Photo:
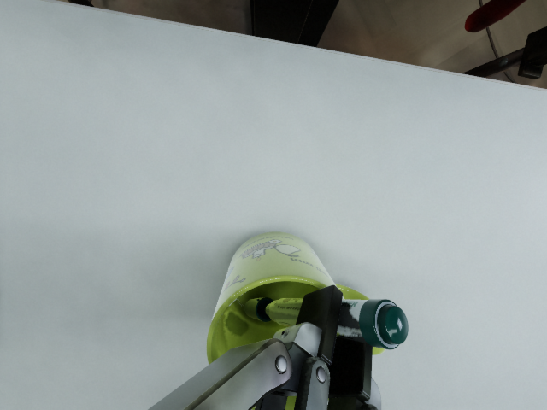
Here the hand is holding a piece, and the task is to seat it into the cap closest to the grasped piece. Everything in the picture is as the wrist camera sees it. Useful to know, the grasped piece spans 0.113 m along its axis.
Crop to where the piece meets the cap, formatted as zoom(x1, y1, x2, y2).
zoom(220, 260, 320, 360)
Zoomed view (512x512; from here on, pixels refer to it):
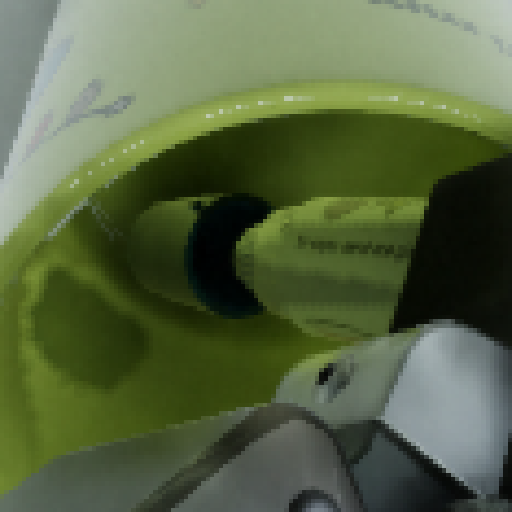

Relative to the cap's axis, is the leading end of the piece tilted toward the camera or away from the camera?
Toward

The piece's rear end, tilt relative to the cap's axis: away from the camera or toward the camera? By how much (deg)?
4.8 deg away

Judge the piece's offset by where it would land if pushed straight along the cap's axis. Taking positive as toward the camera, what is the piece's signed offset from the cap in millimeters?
+3 mm

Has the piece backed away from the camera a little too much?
No

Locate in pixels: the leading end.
(237, 255)

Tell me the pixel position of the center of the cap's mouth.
(239, 255)

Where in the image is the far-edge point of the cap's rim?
(284, 260)

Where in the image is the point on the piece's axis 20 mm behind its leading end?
(308, 263)

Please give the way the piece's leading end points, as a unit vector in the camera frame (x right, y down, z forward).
[-0.50, 0.26, 0.82]

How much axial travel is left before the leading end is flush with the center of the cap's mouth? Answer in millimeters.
6 mm

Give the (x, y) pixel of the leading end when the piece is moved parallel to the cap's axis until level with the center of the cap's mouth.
(222, 253)

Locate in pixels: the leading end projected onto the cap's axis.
(254, 256)

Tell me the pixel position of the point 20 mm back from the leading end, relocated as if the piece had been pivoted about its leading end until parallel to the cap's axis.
(297, 261)
